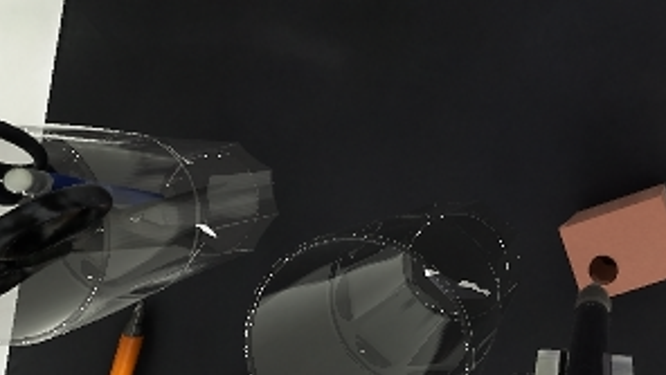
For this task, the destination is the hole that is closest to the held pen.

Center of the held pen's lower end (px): [595, 286]
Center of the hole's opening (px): [603, 270]
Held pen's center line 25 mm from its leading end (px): [593, 306]
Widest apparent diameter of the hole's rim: 30 px
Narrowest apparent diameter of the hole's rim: 29 px
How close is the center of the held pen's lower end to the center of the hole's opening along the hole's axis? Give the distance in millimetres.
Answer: Unclear from nearly end-on: about 40 to 69 mm. A side view would help.
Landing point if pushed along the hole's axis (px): [608, 260]
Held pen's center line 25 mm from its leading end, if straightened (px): [585, 305]
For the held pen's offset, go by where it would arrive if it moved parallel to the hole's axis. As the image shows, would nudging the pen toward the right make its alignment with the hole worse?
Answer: Yes
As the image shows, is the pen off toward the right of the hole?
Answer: Yes
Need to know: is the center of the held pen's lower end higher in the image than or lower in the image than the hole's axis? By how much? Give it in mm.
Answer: 4 mm higher
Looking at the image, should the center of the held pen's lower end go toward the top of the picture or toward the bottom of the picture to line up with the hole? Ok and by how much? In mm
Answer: 4 mm down
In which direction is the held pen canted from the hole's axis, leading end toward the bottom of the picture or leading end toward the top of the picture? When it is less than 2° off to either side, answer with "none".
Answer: none
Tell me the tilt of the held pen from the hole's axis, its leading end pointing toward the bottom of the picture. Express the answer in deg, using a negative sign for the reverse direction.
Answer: -1
